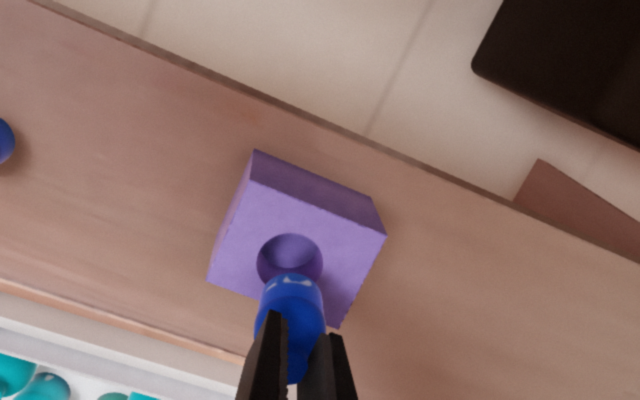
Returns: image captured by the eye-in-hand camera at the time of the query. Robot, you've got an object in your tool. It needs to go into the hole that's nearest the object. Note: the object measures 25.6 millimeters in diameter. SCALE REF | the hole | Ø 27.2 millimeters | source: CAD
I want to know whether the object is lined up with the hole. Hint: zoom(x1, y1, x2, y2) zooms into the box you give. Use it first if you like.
zoom(180, 200, 380, 400)
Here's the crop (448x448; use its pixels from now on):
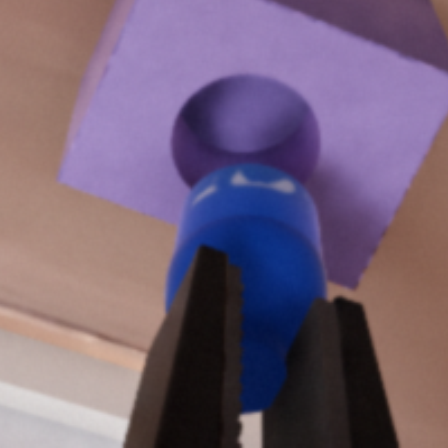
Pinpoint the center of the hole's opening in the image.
[246, 143]
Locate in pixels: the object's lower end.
[249, 220]
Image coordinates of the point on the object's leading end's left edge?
[179, 222]
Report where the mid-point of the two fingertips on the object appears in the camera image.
[254, 344]
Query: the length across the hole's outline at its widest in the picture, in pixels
150 px
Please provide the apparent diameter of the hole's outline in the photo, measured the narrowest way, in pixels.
135 px
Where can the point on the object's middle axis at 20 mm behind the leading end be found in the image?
[246, 291]
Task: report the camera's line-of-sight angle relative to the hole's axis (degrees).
25 degrees
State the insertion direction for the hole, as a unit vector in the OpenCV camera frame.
[-0.06, -0.33, 0.94]
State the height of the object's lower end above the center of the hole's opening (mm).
17.6 mm
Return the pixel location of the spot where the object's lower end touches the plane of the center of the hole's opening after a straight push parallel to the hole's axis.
[247, 174]
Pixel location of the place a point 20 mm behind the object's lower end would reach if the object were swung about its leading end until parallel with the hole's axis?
[251, 281]
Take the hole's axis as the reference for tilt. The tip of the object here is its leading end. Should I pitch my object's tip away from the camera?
Yes.
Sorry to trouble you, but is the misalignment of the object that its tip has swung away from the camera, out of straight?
No
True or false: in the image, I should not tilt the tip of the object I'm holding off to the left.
False
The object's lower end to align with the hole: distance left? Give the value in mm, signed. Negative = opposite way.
0.0
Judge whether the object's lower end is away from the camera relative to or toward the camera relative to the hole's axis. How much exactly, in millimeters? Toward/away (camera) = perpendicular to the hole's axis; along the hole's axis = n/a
Away, 6.2 mm
